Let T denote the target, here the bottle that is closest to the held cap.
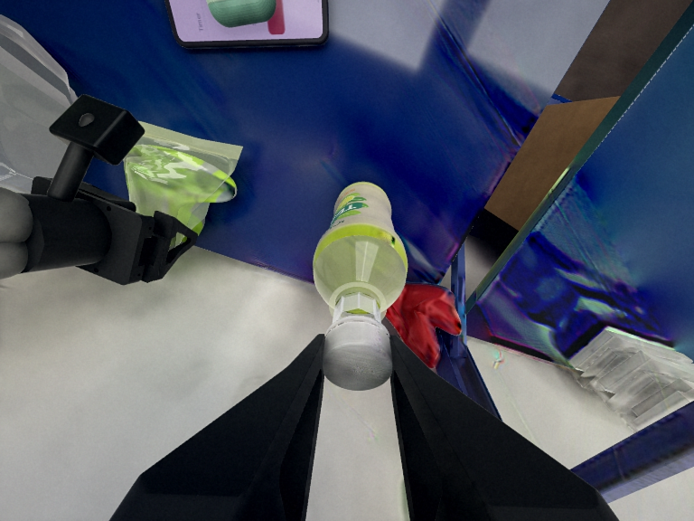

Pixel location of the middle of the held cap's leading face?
(357, 340)
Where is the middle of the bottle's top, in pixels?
(357, 325)
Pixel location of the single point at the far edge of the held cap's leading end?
(356, 362)
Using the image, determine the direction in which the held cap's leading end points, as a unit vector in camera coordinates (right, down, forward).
[0.05, -0.48, 0.88]
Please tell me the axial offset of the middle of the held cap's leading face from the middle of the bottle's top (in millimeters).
8.1
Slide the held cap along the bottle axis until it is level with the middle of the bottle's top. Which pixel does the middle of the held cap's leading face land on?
(357, 328)
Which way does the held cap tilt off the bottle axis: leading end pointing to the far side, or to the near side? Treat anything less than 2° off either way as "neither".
neither
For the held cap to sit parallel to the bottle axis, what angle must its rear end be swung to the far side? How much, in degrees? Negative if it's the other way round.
0
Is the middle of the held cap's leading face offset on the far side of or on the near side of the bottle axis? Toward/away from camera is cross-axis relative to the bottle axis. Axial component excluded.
far side
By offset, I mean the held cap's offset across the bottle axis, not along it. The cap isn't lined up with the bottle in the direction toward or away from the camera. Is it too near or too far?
Too far
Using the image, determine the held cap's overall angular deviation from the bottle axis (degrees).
1
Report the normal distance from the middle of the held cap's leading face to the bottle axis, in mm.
1.9
